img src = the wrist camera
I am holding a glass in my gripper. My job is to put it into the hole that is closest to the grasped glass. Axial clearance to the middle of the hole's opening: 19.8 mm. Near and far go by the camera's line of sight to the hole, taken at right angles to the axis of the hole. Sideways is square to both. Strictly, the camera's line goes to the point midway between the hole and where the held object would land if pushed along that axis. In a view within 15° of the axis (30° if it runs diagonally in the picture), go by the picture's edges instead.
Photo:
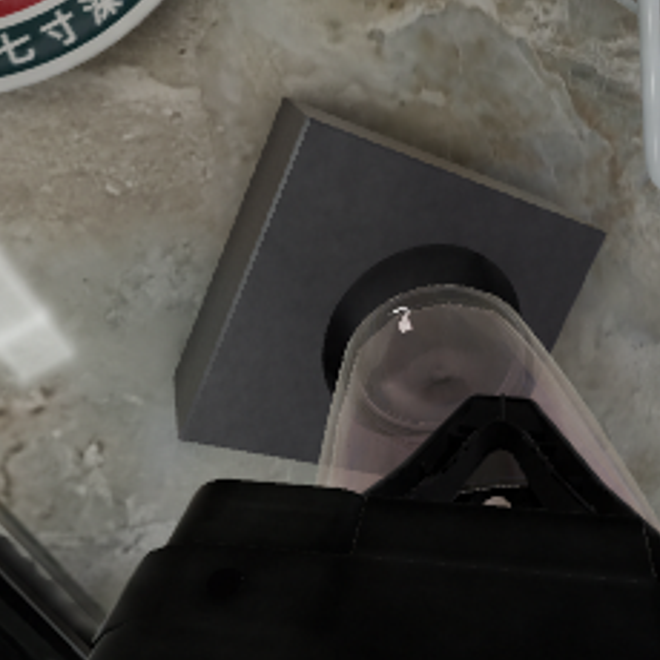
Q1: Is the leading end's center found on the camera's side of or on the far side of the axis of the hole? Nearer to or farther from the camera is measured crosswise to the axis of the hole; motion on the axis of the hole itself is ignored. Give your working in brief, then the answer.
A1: Leading end at (438, 363), hole at (426, 344)
Gap along the axis ≈ 19.8 mm
Pushed straight in, it lands at (418, 337)
Its miss has a component of 10.5 px towards the camera
Scale that way ≈ 2.43 px/mm
Offset = 10.5 / 2.43 = 4.3 mm
So: camera's side
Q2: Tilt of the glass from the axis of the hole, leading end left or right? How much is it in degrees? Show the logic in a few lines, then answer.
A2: Leading end at (438, 363)
50 mm back along its center line: (463, 481)
If it were straight, that would be at (505, 452)
The difference has a component of 51.6 px left
At about 3.84 px/mm, that's 51.6 / 3.84 = 13.4 mm
Its rear end leans asin(13.4 / 50) = 16° that way, so its leading end points right
So: right, 16°
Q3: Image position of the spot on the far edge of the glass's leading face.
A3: (483, 422)
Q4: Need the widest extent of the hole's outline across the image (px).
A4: 212 px
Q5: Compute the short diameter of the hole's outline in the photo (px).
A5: 177 px
